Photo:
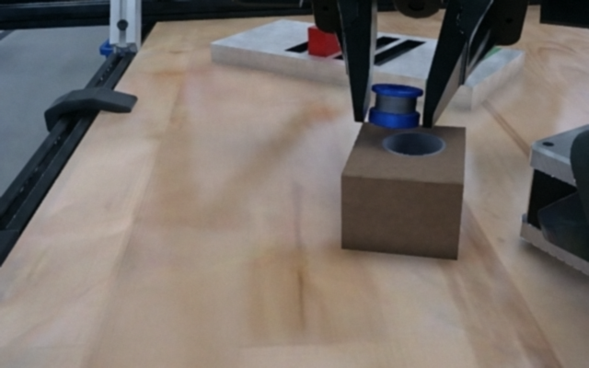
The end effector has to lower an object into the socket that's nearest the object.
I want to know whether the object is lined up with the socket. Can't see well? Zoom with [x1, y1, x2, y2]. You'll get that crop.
[270, 30, 460, 220]
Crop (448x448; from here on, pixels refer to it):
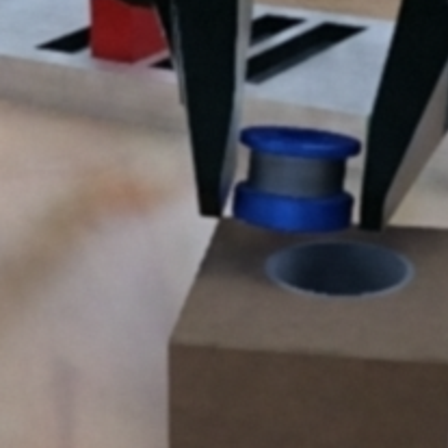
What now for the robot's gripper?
Swing the object's back end 5 degrees left and 10 degrees to the near side, pivoting on its bottom. Move the object 8.2 mm right and 2.4 mm to the near side. Then push it straight in.
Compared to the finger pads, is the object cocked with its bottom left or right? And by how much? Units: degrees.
left, 1 degree
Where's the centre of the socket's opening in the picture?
(338, 268)
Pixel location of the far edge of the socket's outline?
(339, 242)
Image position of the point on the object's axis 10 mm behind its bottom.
(298, 159)
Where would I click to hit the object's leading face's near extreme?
(290, 231)
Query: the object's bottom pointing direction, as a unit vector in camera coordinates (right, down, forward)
[-0.08, 0.95, 0.29]
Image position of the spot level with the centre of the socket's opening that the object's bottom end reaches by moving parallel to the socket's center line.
(289, 260)
